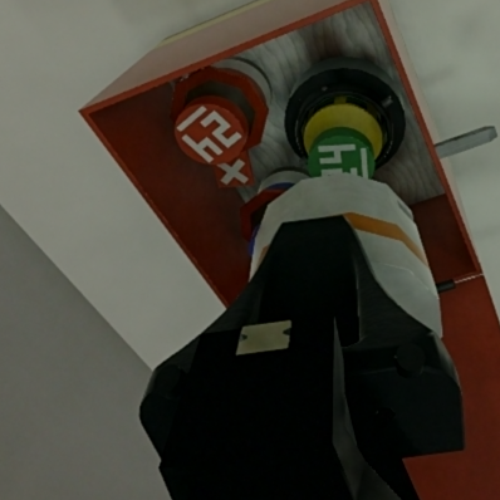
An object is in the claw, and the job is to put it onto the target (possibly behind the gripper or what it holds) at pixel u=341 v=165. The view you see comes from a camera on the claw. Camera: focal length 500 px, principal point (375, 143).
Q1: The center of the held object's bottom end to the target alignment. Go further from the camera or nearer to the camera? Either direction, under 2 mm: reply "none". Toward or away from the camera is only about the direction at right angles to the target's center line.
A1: Nearer

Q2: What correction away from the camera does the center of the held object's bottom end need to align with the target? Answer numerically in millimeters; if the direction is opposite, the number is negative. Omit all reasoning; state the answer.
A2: -4

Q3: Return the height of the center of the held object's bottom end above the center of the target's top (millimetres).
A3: 52 mm

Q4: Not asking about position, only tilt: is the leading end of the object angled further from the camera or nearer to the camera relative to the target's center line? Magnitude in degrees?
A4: Further, 1 deg

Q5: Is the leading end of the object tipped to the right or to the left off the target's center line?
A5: Left

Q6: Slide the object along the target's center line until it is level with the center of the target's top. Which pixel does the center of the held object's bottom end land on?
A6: (341, 172)

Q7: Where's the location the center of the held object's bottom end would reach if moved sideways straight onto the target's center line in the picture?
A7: (336, 232)

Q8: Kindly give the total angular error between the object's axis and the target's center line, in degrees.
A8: 6 deg
